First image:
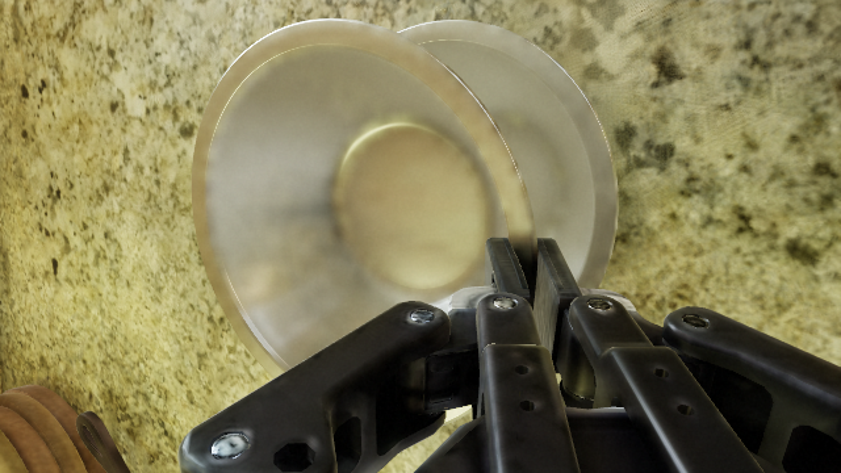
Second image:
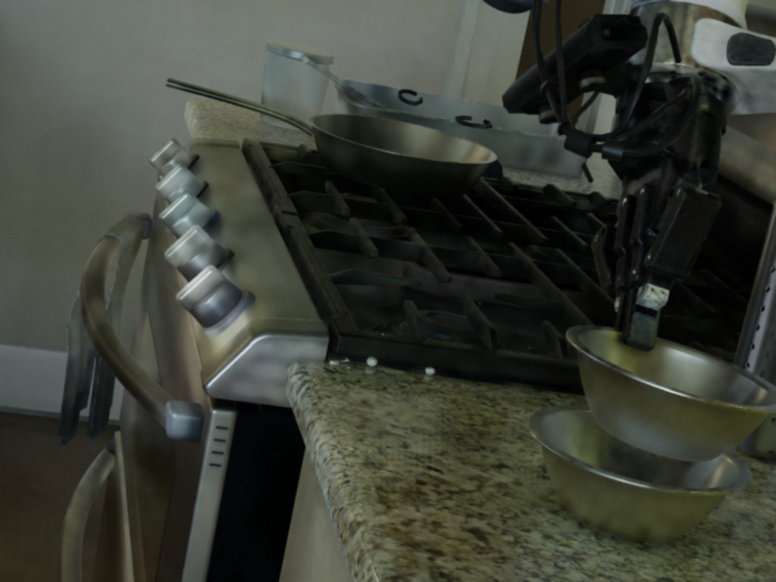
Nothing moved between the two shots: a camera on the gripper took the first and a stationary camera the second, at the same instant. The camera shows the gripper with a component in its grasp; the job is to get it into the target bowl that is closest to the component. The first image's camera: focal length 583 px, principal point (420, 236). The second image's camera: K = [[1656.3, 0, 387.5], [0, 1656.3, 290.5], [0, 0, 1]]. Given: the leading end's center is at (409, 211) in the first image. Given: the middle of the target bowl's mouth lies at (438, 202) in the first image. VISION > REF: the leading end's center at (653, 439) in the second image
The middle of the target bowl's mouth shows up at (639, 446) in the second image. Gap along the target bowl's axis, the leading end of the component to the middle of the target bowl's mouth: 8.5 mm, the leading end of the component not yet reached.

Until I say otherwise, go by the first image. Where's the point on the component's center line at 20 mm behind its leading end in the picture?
(381, 222)

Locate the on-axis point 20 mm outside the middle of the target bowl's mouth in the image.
(412, 208)

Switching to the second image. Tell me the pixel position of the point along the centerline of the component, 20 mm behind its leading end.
(663, 408)

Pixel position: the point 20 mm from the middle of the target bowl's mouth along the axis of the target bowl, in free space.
(647, 416)

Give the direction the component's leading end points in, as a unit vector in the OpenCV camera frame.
[-0.27, 0.94, 0.21]

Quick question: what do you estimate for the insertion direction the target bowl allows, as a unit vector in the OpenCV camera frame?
[-0.19, 0.95, 0.24]

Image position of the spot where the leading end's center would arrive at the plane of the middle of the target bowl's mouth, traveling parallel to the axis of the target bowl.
(650, 451)

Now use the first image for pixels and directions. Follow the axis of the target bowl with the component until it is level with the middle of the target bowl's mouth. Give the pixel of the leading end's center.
(420, 208)

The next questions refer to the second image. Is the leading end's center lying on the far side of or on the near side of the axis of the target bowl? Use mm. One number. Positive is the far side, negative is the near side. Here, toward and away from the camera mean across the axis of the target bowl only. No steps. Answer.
-5.6

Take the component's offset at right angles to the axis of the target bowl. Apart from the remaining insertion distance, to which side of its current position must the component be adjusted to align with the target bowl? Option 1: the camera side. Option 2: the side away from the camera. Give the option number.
2

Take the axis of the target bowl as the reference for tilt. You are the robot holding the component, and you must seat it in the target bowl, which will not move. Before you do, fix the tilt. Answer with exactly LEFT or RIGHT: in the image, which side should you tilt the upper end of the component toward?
LEFT

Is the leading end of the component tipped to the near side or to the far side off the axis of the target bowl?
near side

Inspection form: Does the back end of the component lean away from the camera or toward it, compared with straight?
The back end leans 3° away from the camera.

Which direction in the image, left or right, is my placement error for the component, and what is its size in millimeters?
Right, 7.1 mm

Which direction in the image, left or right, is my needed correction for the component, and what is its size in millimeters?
Left, 7.1 mm

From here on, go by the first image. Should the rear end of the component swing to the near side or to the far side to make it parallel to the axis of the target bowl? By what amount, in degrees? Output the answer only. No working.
1 degree to the near side

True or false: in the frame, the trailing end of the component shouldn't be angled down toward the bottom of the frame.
True

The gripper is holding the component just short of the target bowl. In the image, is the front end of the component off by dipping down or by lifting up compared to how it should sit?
up
